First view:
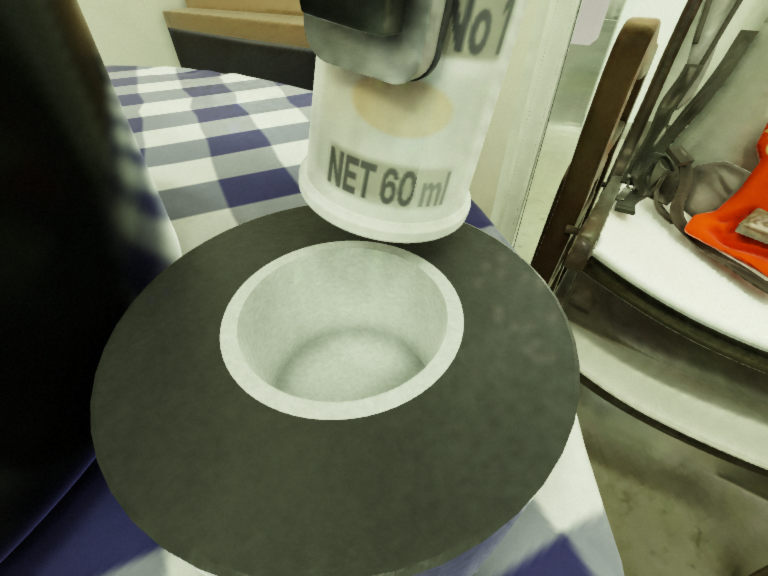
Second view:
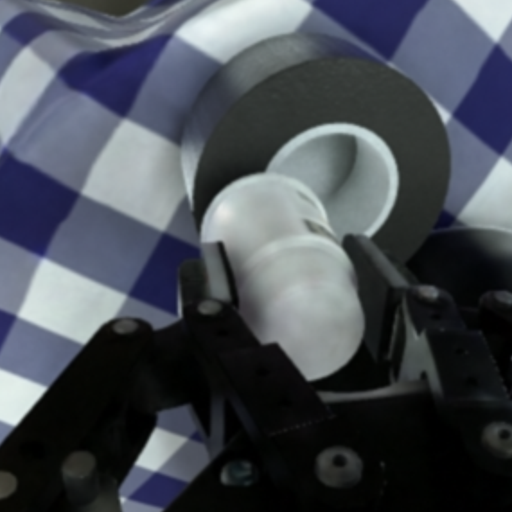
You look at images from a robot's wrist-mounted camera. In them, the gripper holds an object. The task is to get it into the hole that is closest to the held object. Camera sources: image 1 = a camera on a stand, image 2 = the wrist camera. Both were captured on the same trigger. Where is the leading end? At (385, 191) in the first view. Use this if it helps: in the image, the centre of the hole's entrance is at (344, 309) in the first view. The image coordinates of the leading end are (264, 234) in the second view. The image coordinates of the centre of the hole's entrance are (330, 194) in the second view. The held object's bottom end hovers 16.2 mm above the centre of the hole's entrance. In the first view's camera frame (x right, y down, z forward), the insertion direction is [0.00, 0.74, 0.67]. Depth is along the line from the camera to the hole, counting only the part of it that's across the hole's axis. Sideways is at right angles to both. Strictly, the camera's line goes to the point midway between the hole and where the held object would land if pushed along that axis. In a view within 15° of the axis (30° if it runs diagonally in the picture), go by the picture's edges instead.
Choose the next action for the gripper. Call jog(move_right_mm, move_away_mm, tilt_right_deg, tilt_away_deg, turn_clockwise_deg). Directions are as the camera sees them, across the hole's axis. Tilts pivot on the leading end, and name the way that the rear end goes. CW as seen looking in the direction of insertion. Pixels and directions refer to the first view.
jog(-11.8, -27.6, -10, 3, 0)
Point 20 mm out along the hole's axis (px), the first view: (336, 240)
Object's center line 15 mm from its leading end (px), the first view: (396, 135)
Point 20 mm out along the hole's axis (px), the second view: (348, 219)
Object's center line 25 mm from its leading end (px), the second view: (277, 263)
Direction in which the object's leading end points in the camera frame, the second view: [0.02, -0.34, 0.94]
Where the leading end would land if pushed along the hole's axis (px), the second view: (255, 212)
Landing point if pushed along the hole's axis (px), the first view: (385, 240)
